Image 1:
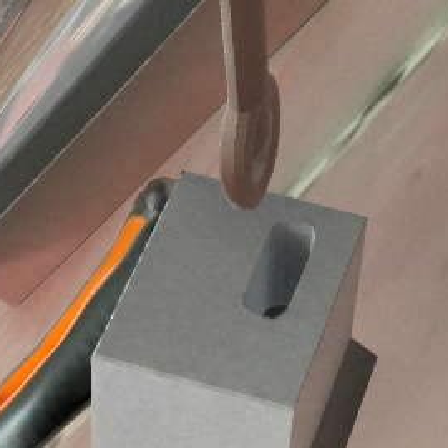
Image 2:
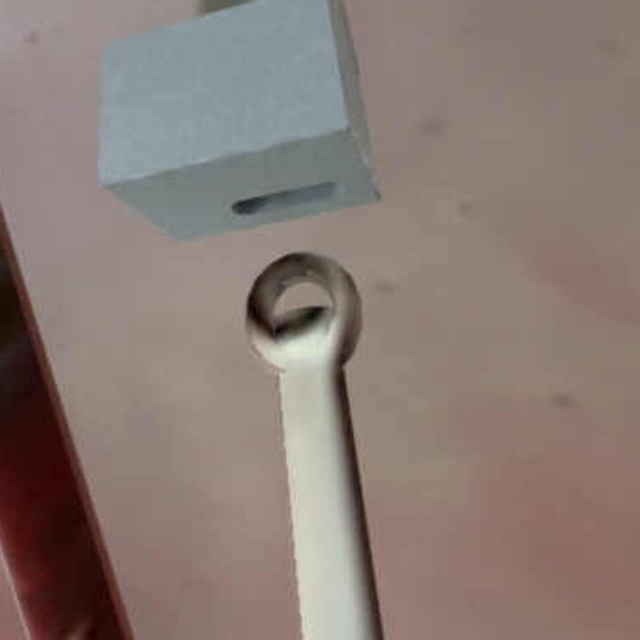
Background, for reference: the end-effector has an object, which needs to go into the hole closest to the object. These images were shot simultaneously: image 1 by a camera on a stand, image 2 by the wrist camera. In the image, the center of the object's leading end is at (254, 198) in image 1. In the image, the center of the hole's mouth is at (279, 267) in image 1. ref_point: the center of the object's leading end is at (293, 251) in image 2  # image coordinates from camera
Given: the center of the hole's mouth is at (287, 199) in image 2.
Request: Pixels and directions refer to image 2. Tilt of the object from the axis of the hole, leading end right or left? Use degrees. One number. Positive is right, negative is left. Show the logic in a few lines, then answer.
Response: Leading end at (293, 251)
50 mm back along its center line: (321, 493)
If it were straight, that would be at (321, 495)
The difference has a component of 0.0 px right
At about 5.26 px/mm, that's 0.0 / 5.26 = 0.0 mm
Its tail end leans asin(0.0 / 50) = 0° that way
Final answer: 0
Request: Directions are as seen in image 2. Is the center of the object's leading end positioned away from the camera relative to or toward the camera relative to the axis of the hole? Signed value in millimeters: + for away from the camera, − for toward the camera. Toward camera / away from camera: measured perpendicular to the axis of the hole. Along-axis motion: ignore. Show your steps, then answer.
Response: Image 2: leading end at (293, 251), hole at (287, 199)
Image 1: leading end at (254, 198), hole at (279, 267)
Let g be the gap along the axis, d the offset away from image 2's camera, and s the offset to the right in image 2
s ≈ 0.0 mm
In image 2 it looks 12.1 mm out along the axis: 0.92 g + 0.4 d = 12.1
In image 1 it looks -6.5 mm across the axis (right is positive): 0.9 d + 0.44 s = -6.5
Solving: g = 16.3 mm, d = -7.2 mm
Final answer: -7.2
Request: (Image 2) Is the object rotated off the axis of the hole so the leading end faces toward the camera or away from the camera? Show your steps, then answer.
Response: If it were straight, the object would be seen about 71° from end-on
It's seen about 64° from end-on
Its tail end leans 71 - 64 = 7° toward the camera, so its leading end points away from the camera
Final answer: away
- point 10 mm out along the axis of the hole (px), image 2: (291, 236)
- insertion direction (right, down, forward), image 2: [-0.09, -0.88, 0.46]
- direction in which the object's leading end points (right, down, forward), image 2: [-0.07, -0.82, 0.57]
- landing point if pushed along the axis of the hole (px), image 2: (286, 187)
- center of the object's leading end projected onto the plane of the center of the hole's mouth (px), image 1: (249, 253)
